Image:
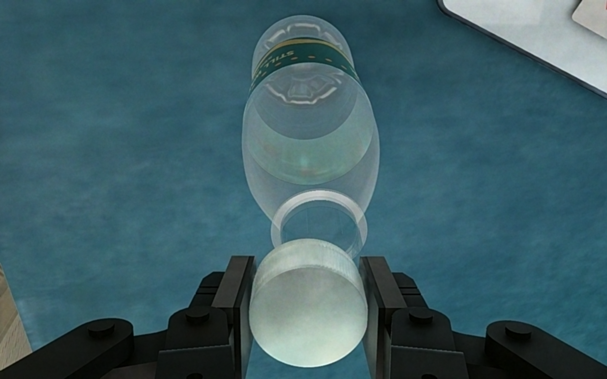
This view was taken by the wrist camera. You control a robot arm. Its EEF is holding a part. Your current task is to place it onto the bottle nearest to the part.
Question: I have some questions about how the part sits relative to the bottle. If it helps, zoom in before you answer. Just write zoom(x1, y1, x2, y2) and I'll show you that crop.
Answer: zoom(210, 160, 420, 370)
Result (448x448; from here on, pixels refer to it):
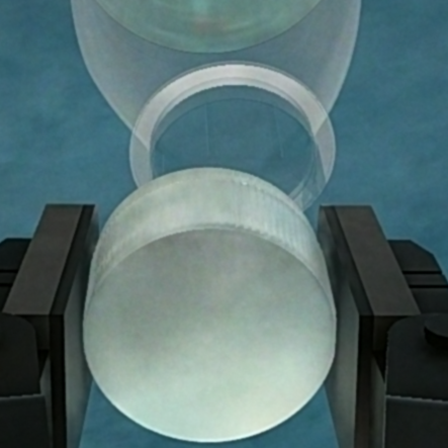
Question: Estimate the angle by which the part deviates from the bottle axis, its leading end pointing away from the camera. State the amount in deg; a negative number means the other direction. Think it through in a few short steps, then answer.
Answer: Leading end at [207, 268]
10 mm back along its center line: [208, 310]
If it were straight, that would be at [210, 319]
The difference has a component of 8.6 px nearer to the camera
At about 6.07 px/mm, that's 8.6 / 6.07 = 1.4 mm
Its tail end leans asin(1.4 / 10) = 8° that way, so its leading end points further from the camera
Final answer: +8
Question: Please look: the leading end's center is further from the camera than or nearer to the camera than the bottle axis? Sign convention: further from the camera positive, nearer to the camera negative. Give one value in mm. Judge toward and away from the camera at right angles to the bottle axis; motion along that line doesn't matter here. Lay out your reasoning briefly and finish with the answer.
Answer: Leading end at [207, 268], bottle at [239, 223]
Gap along the axis ≈ 6.1 mm
Pushed straight on, it lands at [206, 240]
Its miss has a component of 15.0 px further from the camera
Scale that way ≈ 5.79 px/mm
Offset = 15.0 / 5.79 = 2.6 mm
Final answer: +2.6
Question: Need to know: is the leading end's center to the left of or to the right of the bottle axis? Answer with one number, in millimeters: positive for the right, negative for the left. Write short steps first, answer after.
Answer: Leading end at [207, 268], bottle at [239, 223]
Gap along the axis ≈ 6.1 mm
Pushed straight on, it lands at [206, 240]
Its miss has a component of 34.3 px to the left
Scale that way ≈ 7.2 px/mm
Offset = 34.3 / 7.2 = 4.8 mm
Final answer: -4.8
